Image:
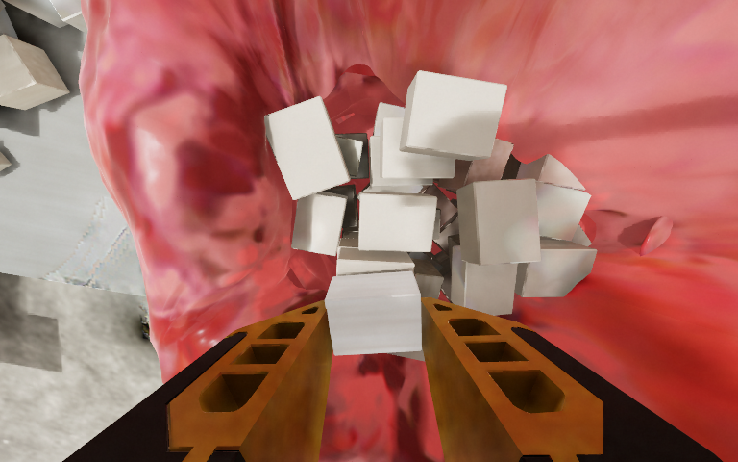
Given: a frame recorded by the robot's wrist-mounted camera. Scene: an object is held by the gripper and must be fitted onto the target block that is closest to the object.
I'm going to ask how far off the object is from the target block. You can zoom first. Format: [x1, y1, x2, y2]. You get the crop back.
[290, 230, 460, 400]
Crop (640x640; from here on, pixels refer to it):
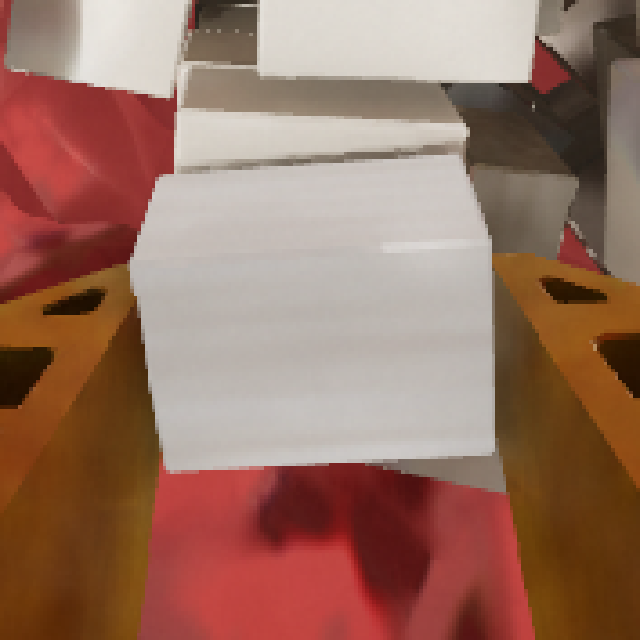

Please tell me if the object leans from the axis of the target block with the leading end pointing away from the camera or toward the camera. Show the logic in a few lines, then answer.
If it were straight, the object would be seen about 32° from end-on
It's seen about 36° from end-on
Its tail end leans 36 - 32 = 4° away from the camera, so its leading end points toward the camera
=> toward

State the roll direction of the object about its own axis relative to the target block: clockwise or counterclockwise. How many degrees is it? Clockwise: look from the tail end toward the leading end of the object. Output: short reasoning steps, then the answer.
Across its leading end, its midline runs from (173, 269) to (464, 250)
Matched to the target block, that would run from (172, 248) to (462, 271)
So it's rolled about 10° counterclockwise
=> counterclockwise, 10°

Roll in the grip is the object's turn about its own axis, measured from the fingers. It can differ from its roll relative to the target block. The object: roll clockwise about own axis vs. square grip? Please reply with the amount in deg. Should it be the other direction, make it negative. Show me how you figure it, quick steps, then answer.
Across its leading end, its midline runs from (173, 269) to (464, 250)
Square in the fingers, that would run from (172, 264) to (464, 255)
So it's rolled about 2° counterclockwise
=> -2

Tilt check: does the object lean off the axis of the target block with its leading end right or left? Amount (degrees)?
right, 4°

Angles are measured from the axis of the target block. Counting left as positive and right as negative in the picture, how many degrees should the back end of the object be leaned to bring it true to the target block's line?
-4°

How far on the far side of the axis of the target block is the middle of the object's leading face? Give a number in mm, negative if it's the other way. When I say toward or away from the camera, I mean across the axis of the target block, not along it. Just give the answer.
3.9

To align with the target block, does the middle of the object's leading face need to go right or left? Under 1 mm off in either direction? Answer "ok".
ok

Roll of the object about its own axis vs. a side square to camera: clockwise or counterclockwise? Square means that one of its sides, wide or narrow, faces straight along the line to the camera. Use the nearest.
counterclockwise

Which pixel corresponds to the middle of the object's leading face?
(317, 260)

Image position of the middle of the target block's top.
(316, 220)

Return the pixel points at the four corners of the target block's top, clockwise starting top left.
(174, 109), (472, 125), (445, 322), (165, 312)

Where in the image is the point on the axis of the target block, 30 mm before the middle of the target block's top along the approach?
(341, 391)

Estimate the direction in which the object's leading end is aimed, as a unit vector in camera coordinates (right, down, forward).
[0.02, -0.32, 0.95]

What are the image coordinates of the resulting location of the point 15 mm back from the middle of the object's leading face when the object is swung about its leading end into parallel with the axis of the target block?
(328, 339)

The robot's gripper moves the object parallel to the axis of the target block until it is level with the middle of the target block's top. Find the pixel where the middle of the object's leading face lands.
(316, 249)
